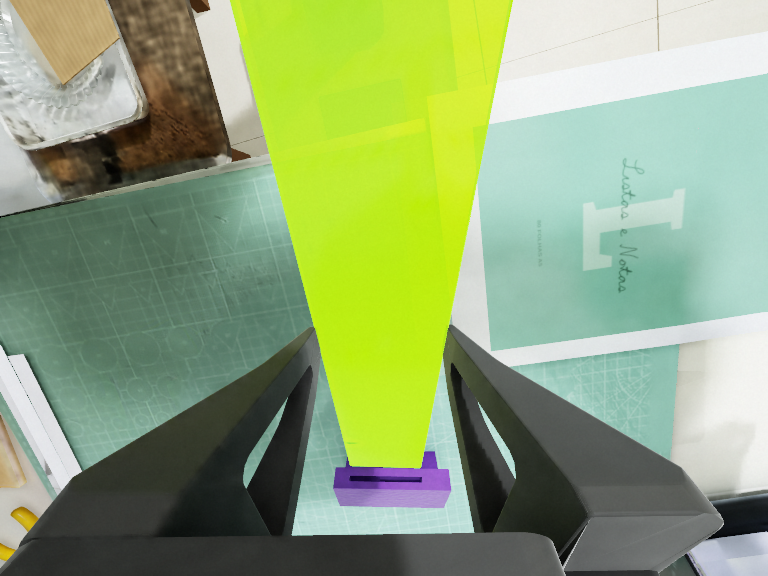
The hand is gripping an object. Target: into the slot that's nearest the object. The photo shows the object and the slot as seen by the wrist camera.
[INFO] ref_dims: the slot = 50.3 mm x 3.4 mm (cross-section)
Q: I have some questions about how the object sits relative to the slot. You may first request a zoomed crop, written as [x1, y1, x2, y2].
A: [290, 290, 520, 520]
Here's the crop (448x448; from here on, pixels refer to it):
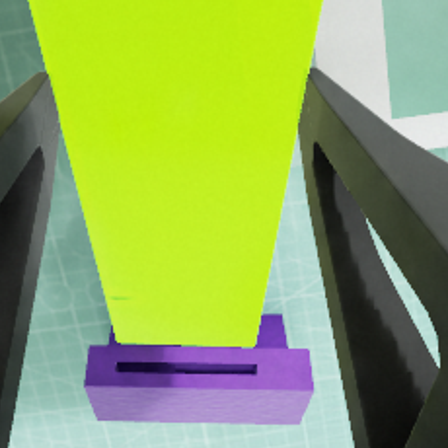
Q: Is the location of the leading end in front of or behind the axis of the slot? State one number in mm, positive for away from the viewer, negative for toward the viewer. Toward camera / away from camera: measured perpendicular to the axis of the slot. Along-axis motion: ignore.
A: 7.4
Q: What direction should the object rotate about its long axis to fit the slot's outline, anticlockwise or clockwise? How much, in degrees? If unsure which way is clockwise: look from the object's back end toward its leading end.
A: 1° anticlockwise
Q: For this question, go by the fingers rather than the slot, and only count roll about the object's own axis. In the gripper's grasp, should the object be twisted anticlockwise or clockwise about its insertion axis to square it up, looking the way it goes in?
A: Anticlockwise
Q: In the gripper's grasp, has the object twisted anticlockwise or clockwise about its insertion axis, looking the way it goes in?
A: Clockwise
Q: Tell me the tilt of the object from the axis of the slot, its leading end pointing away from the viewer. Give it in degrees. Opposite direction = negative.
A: 1
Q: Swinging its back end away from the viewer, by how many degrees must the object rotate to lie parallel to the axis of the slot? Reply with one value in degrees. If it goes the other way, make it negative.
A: 1
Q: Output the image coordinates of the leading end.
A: (185, 341)
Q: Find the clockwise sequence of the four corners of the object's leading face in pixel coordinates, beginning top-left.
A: (118, 334), (253, 339), (254, 347), (117, 343)
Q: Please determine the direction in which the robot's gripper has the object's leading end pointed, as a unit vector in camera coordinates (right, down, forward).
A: [0.01, 0.74, 0.67]
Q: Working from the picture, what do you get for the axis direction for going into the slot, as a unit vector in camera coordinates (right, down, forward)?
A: [0.01, 0.75, 0.66]
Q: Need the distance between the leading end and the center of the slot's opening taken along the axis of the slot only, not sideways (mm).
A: 3.9
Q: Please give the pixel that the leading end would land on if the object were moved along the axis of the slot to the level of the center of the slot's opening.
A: (185, 345)
